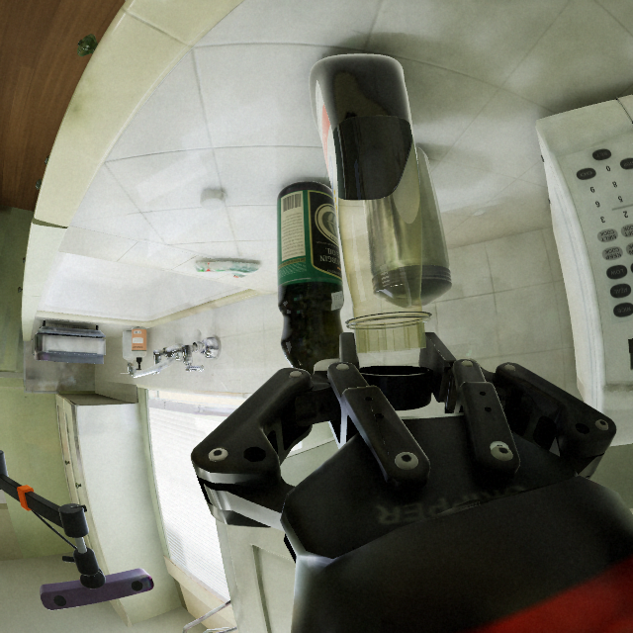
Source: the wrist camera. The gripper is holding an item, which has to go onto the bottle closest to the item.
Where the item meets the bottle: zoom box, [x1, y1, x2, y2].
[330, 300, 450, 420]
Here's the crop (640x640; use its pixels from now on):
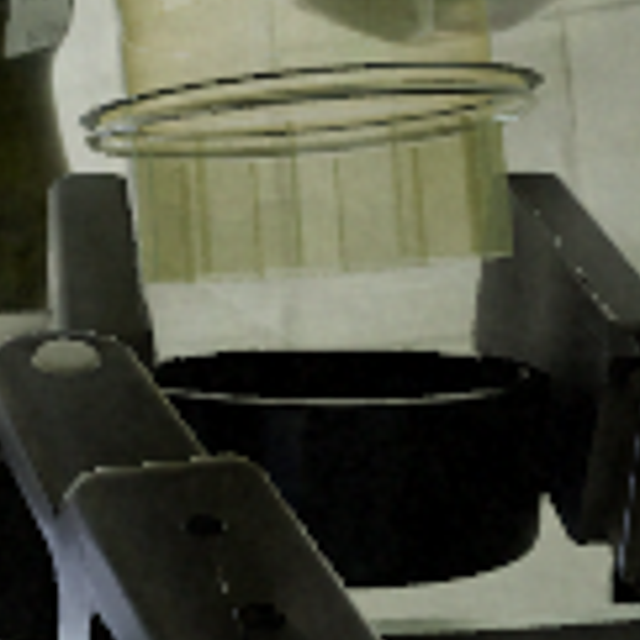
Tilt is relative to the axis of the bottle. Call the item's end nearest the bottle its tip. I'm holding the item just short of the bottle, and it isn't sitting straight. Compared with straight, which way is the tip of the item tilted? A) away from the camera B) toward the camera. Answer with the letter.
B
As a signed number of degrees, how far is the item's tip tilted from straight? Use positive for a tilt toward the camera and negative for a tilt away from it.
+6°
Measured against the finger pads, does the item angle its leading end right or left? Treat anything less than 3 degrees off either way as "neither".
neither
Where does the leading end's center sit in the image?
[331, 370]
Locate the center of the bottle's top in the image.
[324, 271]
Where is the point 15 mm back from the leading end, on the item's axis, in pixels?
[327, 529]
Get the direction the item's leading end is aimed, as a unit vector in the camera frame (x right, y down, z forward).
[0.00, -1.00, 0.04]
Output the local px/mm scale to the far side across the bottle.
0.4
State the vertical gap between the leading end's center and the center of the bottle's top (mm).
9.2 mm
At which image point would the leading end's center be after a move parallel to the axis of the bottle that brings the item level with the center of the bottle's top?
[324, 271]
